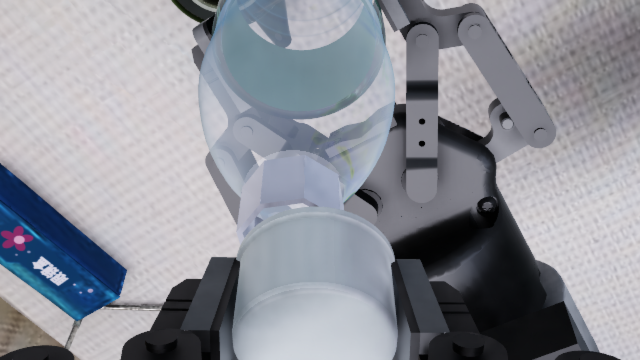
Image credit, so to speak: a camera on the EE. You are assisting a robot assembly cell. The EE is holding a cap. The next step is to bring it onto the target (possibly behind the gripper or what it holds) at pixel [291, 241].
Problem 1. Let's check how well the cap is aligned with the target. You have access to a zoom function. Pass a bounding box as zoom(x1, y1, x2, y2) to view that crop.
zoom(160, 30, 490, 360)
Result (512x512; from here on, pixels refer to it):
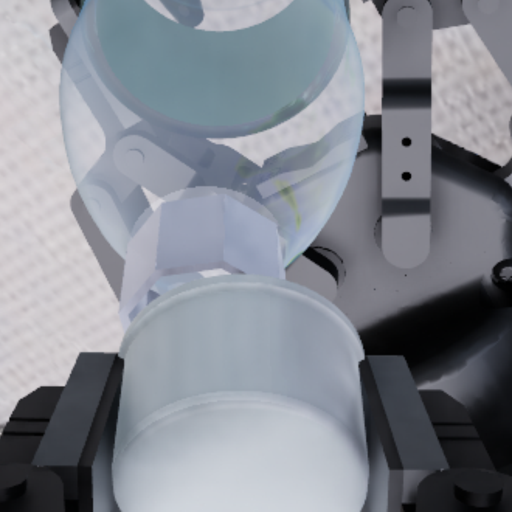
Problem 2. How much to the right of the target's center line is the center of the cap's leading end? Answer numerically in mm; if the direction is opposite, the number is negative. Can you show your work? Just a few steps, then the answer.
Leading end at (241, 367), target at (204, 328)
Gap along the axis ≈ 18.3 mm
Pushed straight on, it lands at (241, 283)
Its miss has a component of 35.9 px to the right
Scale that way ≈ 6.49 px/mm
Offset = 35.9 / 6.49 = 5.5 mm
So: 5.5
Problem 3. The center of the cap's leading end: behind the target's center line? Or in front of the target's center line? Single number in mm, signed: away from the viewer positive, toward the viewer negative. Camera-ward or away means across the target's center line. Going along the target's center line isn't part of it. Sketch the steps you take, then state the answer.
Leading end at (241, 367), target at (204, 328)
Gap along the axis ≈ 18.3 mm
Pushed straight on, it lands at (241, 283)
Its miss has a component of 45.5 px toward the viewer
Scale that way ≈ 4.94 px/mm
Offset = 45.5 / 4.94 = 9.2 mm
So: -9.2
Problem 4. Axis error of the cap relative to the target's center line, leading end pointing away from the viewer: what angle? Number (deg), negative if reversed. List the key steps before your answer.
If it were straight, the cap would be seen about 44° from end-on
It's seen about 44° from end-on
Its rear end leans 44 - 44 = 0°
So: 0
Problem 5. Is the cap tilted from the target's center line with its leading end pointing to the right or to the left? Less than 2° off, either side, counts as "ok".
ok
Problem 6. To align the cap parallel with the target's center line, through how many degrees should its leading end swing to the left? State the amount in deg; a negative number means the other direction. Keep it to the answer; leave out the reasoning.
0
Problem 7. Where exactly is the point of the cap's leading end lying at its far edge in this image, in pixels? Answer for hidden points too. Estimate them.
(238, 450)
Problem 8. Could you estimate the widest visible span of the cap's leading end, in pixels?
246
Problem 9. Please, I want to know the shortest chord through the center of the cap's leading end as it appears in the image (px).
177
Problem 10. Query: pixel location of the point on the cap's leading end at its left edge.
(118, 364)
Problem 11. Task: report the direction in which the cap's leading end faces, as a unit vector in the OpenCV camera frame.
[0.00, -0.61, 0.79]
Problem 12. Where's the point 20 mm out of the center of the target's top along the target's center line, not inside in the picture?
(201, 422)
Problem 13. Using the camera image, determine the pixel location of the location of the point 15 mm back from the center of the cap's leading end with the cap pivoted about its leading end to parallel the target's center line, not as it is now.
(241, 449)
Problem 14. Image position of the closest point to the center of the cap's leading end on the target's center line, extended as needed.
(201, 413)
